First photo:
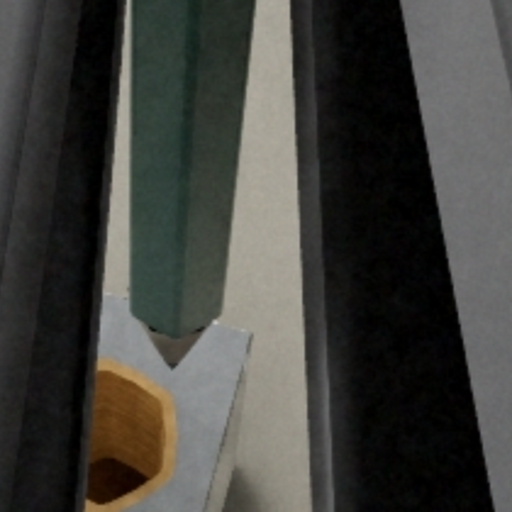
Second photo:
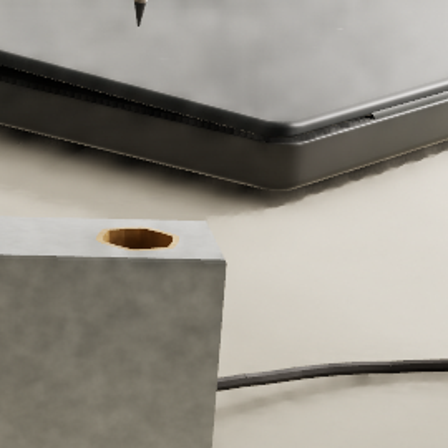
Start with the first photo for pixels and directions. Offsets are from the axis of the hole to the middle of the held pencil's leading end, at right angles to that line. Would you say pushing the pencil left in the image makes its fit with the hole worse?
No

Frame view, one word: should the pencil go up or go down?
up
